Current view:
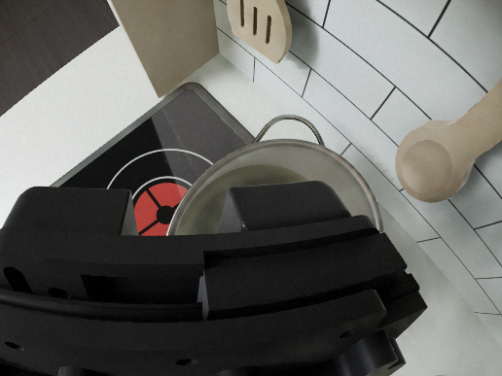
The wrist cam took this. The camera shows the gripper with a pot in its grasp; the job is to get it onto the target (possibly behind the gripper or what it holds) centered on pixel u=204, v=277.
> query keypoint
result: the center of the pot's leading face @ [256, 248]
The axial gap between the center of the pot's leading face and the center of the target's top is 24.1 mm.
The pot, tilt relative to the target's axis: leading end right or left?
left
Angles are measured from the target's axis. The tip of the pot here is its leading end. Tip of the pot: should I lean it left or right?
Right.
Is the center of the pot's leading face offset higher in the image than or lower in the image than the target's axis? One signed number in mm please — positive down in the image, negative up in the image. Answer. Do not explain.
-17.9
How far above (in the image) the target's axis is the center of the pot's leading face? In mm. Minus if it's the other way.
17.9
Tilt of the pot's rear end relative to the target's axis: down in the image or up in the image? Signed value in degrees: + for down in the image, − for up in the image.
9
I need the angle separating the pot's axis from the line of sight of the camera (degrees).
19 degrees
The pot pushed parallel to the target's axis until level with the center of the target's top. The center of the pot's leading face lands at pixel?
[254, 249]
